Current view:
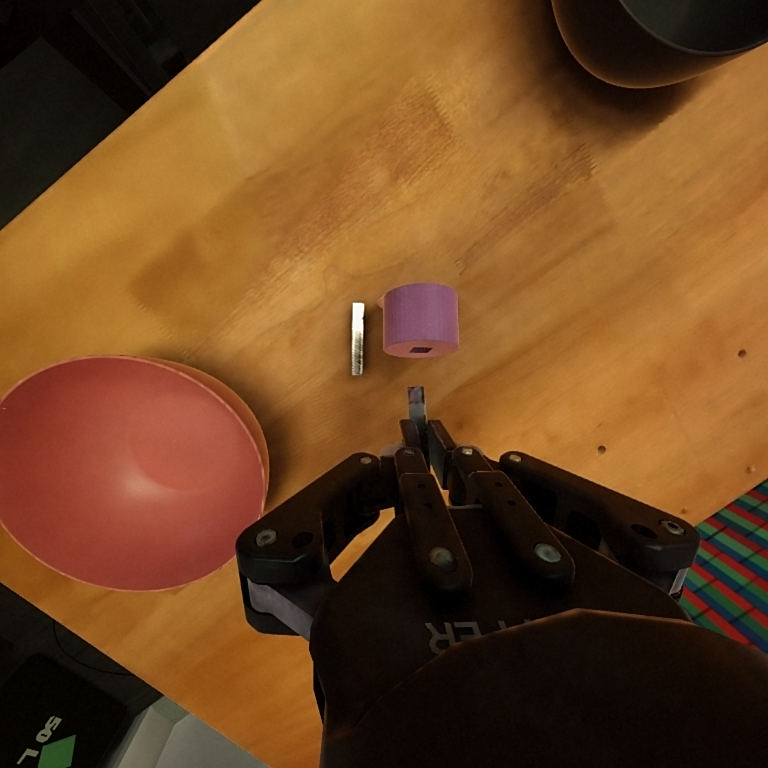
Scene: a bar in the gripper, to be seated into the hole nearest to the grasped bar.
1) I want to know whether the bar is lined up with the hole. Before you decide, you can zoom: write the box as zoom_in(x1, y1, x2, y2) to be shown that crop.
zoom_in(330, 310, 490, 470)
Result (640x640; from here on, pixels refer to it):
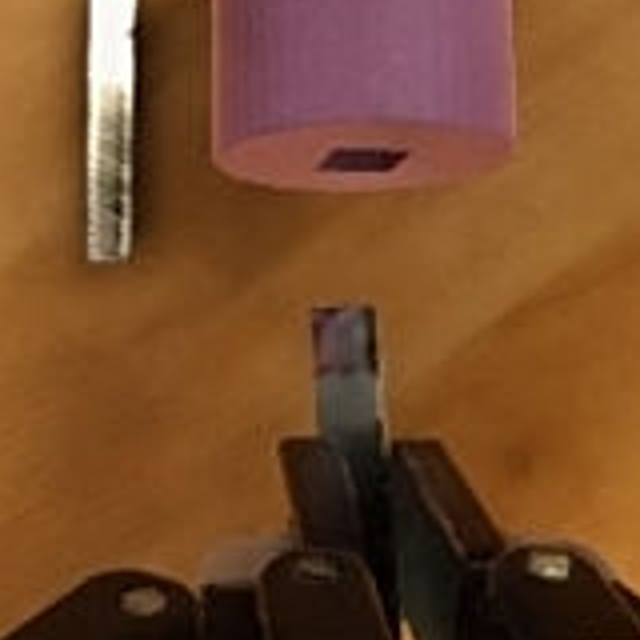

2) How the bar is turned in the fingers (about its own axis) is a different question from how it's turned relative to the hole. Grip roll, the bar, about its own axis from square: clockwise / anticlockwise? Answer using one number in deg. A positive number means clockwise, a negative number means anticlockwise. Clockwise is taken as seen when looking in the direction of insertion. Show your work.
Across its leading end, its midline runs from (314, 318) to (376, 314)
Square in the fingers, that would run from (314, 316) to (376, 316)
So it's rolled about 14° anticlockwise
So: -14

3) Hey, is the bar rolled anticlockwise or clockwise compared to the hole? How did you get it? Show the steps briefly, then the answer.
Across its leading end, its midline runs from (314, 318) to (376, 314)
Matched to the hole, that would run from (314, 316) to (376, 316)
So it's rolled about 17° anticlockwise
So: anticlockwise

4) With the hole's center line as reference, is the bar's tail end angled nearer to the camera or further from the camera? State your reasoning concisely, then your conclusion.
If it were straight, the bar would be seen about 84° from end-on
It's seen about 75° from end-on
Its tail end leans 84 - 75 = 9° nearer to the camera, so its leading end points further from the camera
So: nearer

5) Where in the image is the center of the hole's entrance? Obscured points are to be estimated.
(362, 160)

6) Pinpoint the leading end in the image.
(345, 316)

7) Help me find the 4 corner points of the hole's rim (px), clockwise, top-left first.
(333, 148), (415, 150), (388, 172), (313, 171)

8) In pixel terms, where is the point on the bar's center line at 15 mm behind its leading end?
(350, 414)

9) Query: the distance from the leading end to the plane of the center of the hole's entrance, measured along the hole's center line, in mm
24.5

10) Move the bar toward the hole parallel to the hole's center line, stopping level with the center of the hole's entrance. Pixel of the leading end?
(342, 157)

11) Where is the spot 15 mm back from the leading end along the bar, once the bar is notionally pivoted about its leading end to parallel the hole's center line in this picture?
(347, 416)
